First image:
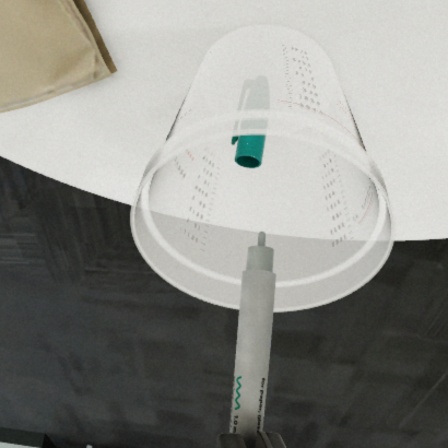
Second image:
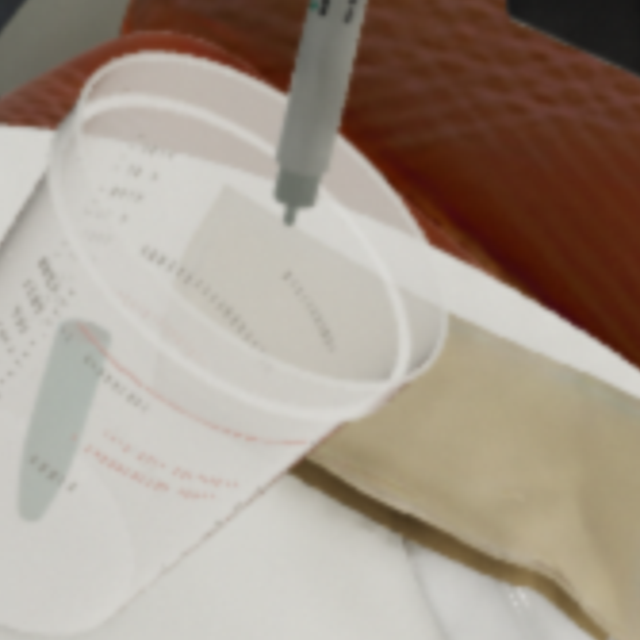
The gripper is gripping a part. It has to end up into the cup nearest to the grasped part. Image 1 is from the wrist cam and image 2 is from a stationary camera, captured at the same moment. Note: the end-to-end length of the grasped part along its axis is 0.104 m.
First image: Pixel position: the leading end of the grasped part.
(262, 231)
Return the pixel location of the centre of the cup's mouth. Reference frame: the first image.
(262, 238)
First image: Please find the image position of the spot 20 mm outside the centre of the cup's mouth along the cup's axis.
(260, 282)
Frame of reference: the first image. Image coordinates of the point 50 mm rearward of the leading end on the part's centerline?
(251, 374)
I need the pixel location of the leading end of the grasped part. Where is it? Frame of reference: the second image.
(288, 225)
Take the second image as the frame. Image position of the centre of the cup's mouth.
(271, 214)
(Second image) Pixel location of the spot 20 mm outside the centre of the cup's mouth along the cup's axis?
(325, 152)
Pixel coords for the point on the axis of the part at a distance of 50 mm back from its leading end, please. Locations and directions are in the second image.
(335, 14)
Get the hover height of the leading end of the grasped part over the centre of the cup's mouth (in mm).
0 mm
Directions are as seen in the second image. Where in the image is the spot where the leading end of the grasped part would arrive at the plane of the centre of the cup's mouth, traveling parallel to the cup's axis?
(287, 226)
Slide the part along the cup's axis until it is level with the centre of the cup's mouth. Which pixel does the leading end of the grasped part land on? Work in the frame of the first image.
(262, 230)
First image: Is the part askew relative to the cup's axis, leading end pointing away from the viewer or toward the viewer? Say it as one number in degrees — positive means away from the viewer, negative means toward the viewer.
-25
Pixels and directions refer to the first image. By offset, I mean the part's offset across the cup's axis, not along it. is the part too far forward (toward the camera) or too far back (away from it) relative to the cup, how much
too far forward, 4 mm
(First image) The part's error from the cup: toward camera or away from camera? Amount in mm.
Toward camera, 4 mm.
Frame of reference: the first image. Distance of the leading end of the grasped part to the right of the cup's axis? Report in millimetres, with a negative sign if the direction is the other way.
0
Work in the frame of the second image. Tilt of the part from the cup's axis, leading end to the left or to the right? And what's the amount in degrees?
right, 25°
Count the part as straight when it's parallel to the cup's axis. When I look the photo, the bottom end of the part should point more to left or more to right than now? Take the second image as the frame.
left
